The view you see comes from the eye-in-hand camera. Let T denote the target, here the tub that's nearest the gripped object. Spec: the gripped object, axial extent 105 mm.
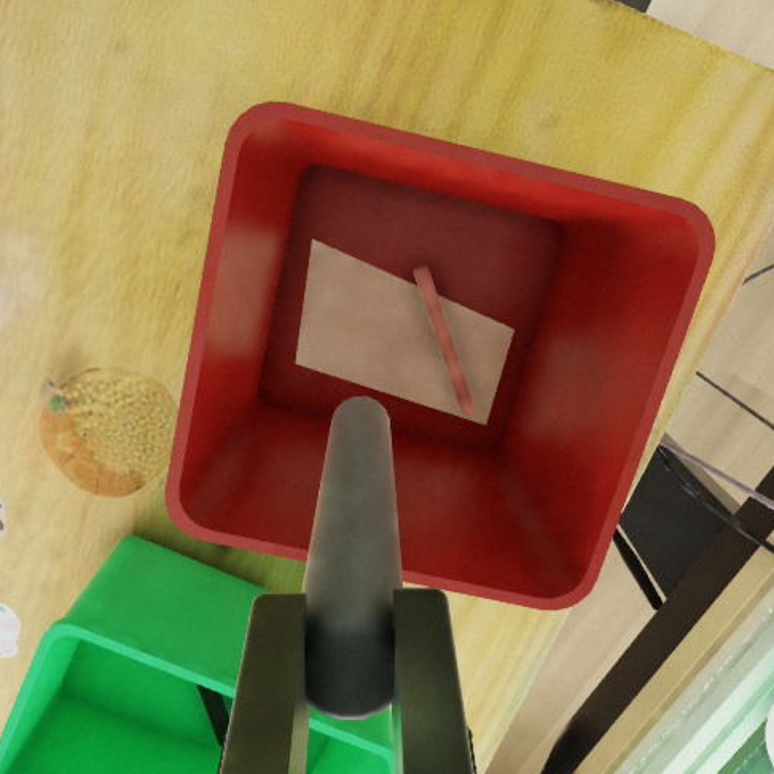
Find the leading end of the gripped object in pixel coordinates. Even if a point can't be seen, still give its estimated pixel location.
[360, 422]
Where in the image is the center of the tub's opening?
[426, 379]
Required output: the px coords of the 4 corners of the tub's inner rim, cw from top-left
[248, 109], [712, 221], [574, 605], [174, 519]
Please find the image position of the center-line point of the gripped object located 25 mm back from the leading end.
[359, 454]
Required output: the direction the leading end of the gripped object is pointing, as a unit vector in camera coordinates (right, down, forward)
[0.02, -0.23, 0.97]
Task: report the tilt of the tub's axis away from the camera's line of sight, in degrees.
17
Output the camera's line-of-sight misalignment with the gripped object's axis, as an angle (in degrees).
18
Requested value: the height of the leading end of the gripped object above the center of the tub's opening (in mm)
14
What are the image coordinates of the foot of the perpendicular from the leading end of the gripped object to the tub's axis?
[430, 394]
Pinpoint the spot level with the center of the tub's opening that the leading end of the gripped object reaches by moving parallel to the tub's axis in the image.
[361, 406]
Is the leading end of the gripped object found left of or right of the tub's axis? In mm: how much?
19 mm left
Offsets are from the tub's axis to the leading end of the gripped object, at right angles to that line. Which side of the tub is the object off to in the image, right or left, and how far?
Left, 19 mm
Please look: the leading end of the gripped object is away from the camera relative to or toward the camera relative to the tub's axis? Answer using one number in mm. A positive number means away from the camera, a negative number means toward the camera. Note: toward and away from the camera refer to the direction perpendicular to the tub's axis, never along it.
+6
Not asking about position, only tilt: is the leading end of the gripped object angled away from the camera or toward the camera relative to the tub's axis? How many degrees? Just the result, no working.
2° away
